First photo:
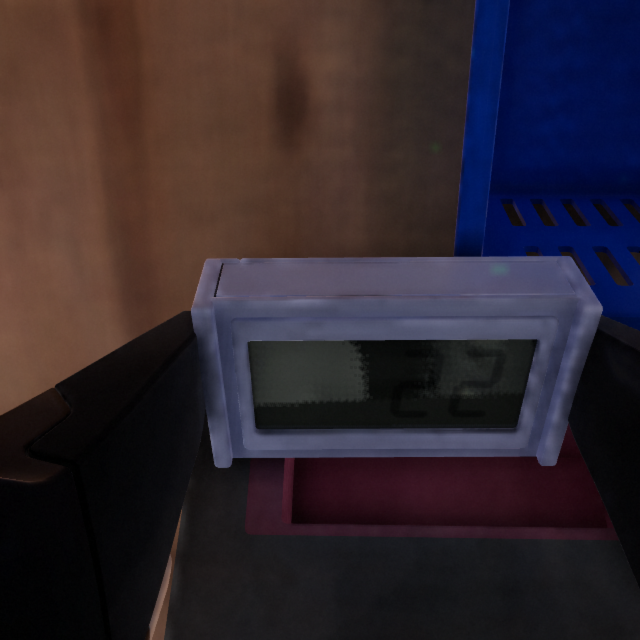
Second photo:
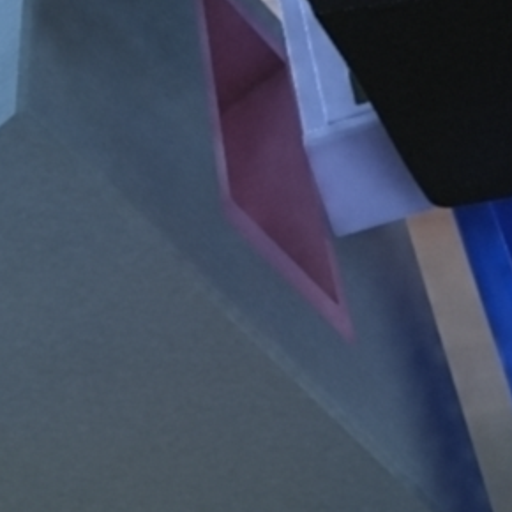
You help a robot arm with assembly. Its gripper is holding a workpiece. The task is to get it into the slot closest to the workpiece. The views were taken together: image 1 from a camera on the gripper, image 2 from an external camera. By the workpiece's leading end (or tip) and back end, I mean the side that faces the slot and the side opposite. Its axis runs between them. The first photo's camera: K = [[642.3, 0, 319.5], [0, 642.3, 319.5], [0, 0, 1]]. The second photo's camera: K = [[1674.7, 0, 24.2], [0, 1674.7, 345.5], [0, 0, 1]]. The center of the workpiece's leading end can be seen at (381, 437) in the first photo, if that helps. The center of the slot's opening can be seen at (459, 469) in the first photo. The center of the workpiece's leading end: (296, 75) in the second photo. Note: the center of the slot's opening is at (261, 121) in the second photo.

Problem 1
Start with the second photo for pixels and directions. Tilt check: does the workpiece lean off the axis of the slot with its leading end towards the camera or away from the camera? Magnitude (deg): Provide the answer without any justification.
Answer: towards, 9°
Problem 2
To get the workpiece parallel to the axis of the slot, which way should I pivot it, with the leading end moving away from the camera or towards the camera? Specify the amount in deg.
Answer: away, 9°
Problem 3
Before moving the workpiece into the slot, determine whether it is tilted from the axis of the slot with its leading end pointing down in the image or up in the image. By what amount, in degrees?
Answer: up, 20°
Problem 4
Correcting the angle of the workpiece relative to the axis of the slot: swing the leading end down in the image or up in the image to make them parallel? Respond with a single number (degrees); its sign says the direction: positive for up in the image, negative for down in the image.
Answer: -20
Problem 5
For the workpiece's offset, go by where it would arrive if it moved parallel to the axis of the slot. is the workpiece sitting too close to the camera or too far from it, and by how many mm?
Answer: too far from the camera, 14.6 mm
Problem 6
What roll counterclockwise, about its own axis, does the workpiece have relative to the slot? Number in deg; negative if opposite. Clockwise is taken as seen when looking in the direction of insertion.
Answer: 2
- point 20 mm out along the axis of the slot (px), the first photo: (478, 425)
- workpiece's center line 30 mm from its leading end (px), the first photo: (391, 298)
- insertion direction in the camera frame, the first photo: [0.04, 0.54, 0.84]
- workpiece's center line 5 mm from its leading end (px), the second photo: (332, 64)
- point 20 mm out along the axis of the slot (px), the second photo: (388, 24)
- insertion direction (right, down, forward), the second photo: [-0.73, 0.54, 0.42]
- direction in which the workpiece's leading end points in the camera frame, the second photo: [-0.93, 0.27, 0.25]
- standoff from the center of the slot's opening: 4.0 mm
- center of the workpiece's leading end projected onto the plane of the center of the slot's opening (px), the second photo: (273, 93)
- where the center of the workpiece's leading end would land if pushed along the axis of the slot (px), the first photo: (380, 445)
